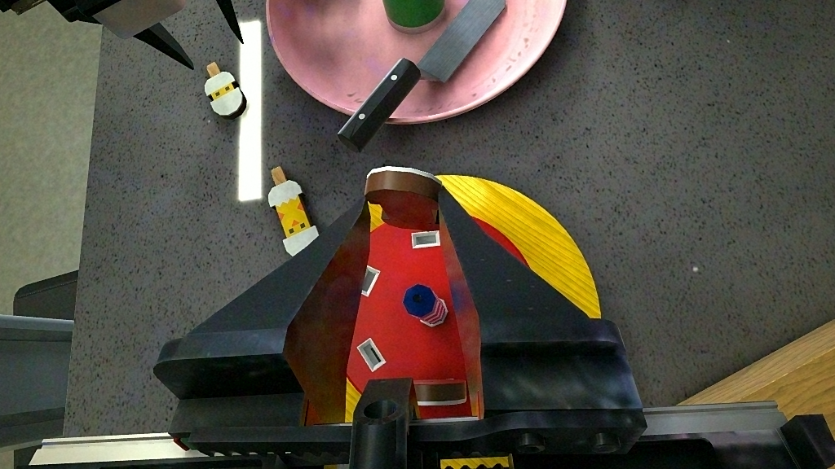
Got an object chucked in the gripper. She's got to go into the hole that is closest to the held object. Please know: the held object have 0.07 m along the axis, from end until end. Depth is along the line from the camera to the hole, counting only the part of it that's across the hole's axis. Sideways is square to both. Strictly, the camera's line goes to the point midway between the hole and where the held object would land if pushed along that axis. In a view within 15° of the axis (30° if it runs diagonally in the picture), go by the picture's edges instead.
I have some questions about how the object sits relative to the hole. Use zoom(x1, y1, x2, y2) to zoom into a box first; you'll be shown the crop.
zoom(380, 190, 480, 290)
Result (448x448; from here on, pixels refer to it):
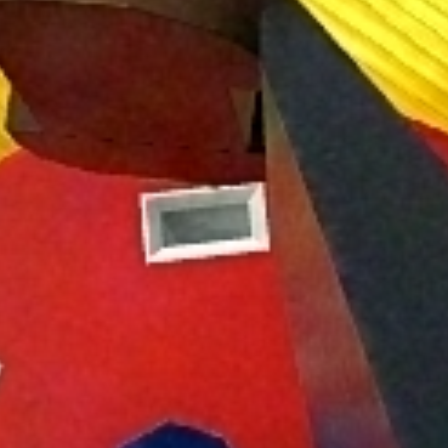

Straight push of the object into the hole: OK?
No. Turn the object 12° counterclockwise, as seen from its top. Then guide it straight in.

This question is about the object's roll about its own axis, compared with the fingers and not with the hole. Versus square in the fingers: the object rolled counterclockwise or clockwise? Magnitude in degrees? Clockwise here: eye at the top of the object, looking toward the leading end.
10° clockwise
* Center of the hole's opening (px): x=204, y=221
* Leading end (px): x=184, y=178
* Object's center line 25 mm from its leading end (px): x=156, y=115
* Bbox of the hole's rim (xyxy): [150, 191, 259, 252]
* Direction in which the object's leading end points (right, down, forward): [0.11, 0.22, 0.97]
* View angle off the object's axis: 15°
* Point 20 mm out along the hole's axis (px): x=183, y=175
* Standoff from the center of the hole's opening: 17.6 mm
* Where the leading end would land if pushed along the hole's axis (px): x=202, y=219
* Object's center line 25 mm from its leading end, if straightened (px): x=153, y=108
